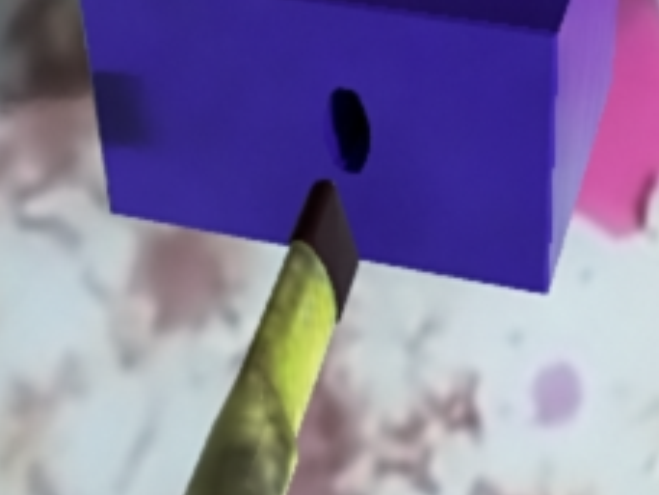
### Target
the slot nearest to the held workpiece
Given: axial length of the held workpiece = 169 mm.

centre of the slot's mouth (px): [346, 131]
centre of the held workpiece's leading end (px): [336, 219]
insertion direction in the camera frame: [0.30, -0.54, 0.79]
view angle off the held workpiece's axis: 38°
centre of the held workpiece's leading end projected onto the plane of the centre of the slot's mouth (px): [387, 112]
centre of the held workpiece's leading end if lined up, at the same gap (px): [293, 237]
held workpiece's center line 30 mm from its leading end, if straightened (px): [222, 463]
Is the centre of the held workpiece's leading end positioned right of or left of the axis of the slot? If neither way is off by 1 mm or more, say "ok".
right
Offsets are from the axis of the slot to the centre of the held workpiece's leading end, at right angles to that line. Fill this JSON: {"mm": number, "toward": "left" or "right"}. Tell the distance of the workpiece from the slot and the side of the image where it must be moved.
{"mm": 2.9, "toward": "left"}
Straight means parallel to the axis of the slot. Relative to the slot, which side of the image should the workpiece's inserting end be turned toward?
Right
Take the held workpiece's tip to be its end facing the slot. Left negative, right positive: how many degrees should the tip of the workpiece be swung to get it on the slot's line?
3°
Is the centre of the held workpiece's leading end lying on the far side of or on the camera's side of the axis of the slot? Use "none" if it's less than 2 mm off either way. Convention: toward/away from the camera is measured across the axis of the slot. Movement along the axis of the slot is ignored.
camera's side
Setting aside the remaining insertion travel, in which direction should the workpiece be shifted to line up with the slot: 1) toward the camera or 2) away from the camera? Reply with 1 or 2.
2
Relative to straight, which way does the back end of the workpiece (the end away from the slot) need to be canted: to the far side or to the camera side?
Far side
